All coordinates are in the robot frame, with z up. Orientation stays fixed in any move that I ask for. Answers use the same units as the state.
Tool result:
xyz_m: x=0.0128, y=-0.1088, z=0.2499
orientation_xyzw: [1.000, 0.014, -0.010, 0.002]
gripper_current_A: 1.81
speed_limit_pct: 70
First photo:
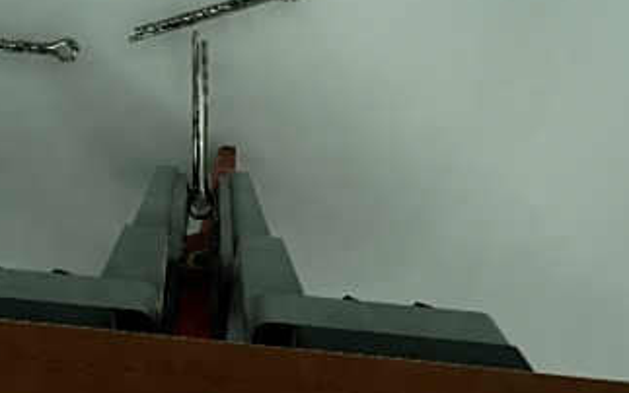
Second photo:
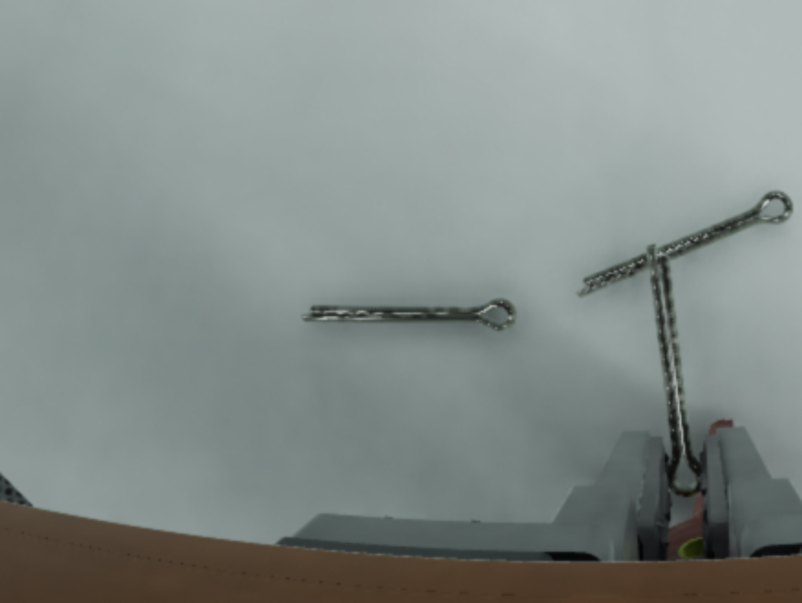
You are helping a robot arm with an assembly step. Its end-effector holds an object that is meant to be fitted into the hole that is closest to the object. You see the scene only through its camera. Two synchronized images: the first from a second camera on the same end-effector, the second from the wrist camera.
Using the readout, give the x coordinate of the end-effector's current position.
0.0128
